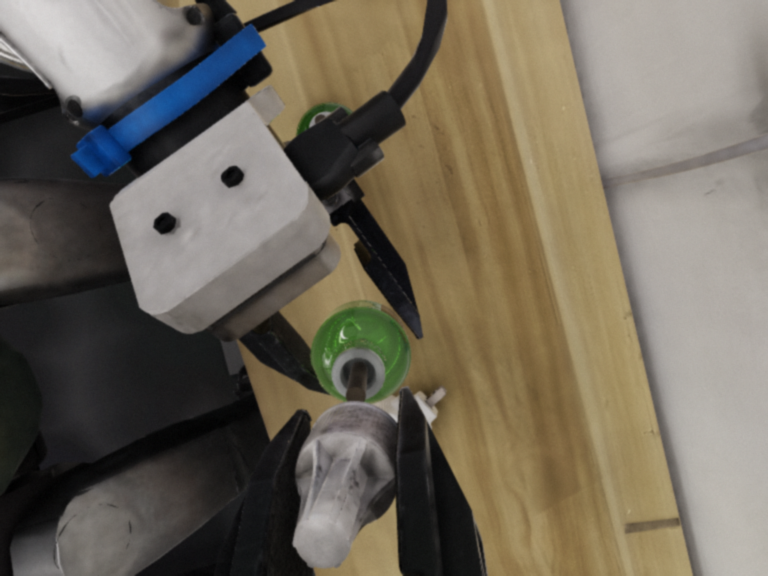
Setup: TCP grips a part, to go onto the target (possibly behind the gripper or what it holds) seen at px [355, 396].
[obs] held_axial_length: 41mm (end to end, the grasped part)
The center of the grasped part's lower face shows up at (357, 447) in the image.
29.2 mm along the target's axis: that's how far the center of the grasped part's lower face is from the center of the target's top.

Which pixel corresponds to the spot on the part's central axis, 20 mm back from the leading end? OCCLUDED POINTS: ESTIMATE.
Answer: (342, 487)
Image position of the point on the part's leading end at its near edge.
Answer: (361, 401)
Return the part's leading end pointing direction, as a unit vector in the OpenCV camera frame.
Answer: [0.13, -0.16, 0.98]
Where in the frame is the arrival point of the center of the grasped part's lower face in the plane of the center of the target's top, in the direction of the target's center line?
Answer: (360, 408)
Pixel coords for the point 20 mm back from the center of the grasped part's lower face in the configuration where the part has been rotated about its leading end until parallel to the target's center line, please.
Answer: (354, 485)
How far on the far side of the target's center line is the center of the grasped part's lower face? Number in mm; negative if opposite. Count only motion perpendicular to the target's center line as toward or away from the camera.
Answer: 4.3
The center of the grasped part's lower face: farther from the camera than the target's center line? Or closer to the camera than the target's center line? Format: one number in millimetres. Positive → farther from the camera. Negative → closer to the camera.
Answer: 4.3
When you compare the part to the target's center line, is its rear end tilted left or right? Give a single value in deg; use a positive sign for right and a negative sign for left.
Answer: -8
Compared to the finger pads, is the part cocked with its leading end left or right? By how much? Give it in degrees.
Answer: 1 degree right
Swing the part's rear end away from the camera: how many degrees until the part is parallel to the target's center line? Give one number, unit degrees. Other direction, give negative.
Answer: -3
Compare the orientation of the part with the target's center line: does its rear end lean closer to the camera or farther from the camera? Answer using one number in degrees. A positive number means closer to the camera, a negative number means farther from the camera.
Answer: -3
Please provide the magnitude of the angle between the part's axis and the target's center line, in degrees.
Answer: 9
